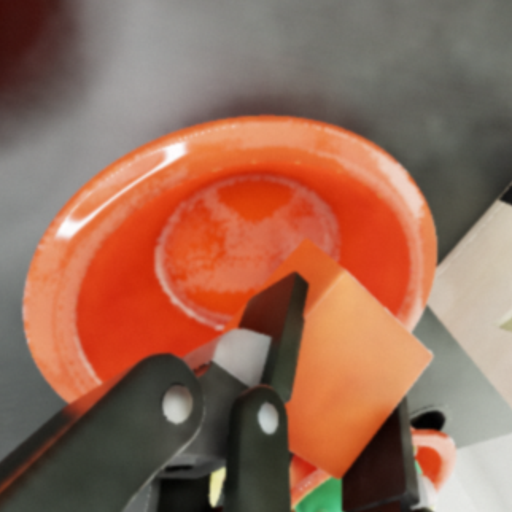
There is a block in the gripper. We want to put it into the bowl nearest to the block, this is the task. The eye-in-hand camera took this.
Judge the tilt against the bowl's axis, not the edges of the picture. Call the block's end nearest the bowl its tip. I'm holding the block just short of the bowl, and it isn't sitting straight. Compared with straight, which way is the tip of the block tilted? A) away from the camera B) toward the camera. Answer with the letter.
A

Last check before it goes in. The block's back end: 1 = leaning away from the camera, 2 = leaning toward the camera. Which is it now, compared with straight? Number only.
2

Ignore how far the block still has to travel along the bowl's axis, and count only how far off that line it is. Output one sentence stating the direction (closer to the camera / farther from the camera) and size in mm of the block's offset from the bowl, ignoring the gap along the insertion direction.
The block is 8 mm closer to the camera.

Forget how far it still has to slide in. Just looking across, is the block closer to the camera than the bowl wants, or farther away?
closer

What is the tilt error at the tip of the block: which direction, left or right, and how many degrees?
Left, 7°

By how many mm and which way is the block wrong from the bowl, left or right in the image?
13 mm right

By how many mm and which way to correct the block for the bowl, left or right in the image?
13 mm left

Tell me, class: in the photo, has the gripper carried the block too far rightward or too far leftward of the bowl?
It has carried it too far rightward.
